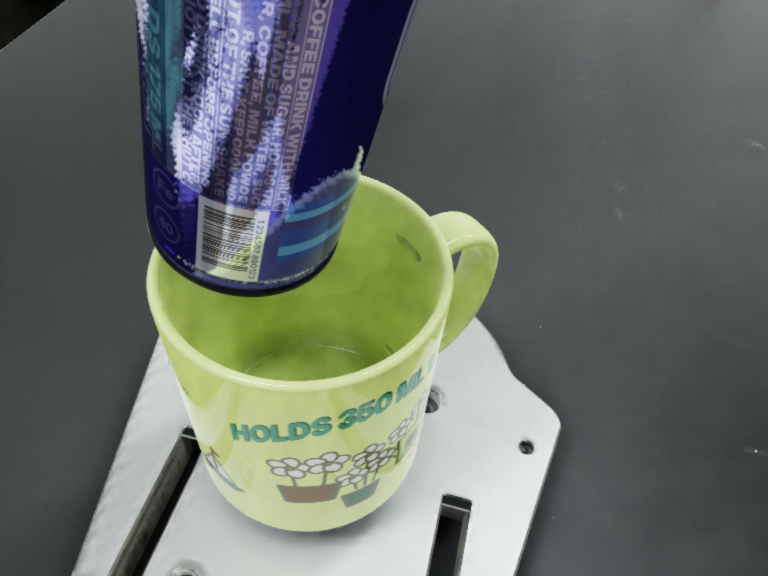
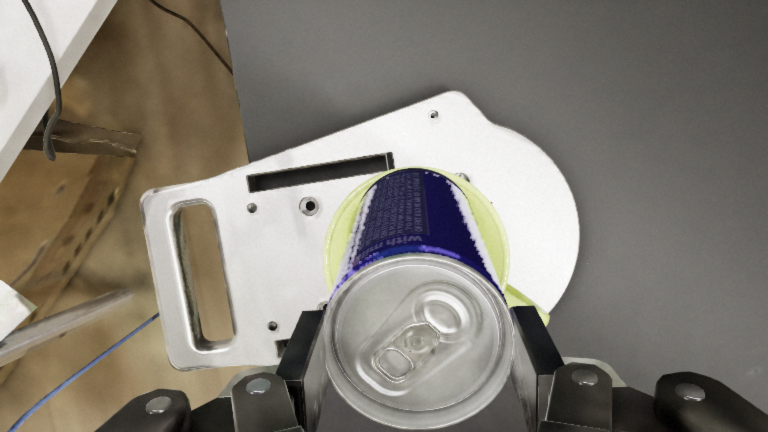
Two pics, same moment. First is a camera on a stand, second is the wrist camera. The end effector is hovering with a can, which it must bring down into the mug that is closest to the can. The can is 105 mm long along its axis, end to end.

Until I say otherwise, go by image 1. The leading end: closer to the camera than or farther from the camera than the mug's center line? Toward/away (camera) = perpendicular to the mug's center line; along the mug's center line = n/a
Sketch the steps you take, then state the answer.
Leading end at [246, 219], mug at [303, 260]
Gap along the axis ≈ 9.6 mm
Pushed straight in, it lands at [249, 244]
Its miss has a component of 20.8 px farther from the camera
Scale that way ≈ 2.5 px/mm
Offset = 20.8 / 2.5 = 8.3 mm
Answer: farther
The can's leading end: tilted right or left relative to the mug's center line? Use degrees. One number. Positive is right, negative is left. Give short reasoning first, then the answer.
Leading end at [246, 219]
50 mm back along its center line: [267, 71]
If it were straight, that would be at [223, 50]
The difference has a component of 42.8 px right
At about 4.69 px/mm, that's 42.8 / 4.69 = 9.1 mm
Its rear end leans asin(9.1 / 50) = 10° that way, so its leading end points left
Answer: -10
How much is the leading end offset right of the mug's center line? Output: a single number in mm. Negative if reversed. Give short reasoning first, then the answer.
Leading end at [246, 219], mug at [303, 260]
Gap along the axis ≈ 9.6 mm
Pushed straight in, it lands at [249, 244]
Its miss has a component of 52.1 px left
Scale that way ≈ 3.54 px/mm
Offset = 52.1 / 3.54 = 14.7 mm
Answer: -14.7
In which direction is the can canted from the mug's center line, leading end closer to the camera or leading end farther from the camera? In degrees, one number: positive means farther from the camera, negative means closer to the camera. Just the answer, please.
8
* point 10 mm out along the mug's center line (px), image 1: [302, 235]
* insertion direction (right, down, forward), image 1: [-0.06, 0.66, 0.75]
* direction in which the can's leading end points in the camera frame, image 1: [-0.26, 0.55, 0.79]
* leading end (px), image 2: [414, 225]
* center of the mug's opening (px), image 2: [416, 260]
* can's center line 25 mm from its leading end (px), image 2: [414, 245]
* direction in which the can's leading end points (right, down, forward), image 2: [0.04, -0.29, 0.96]
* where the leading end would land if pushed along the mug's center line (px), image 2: [413, 223]
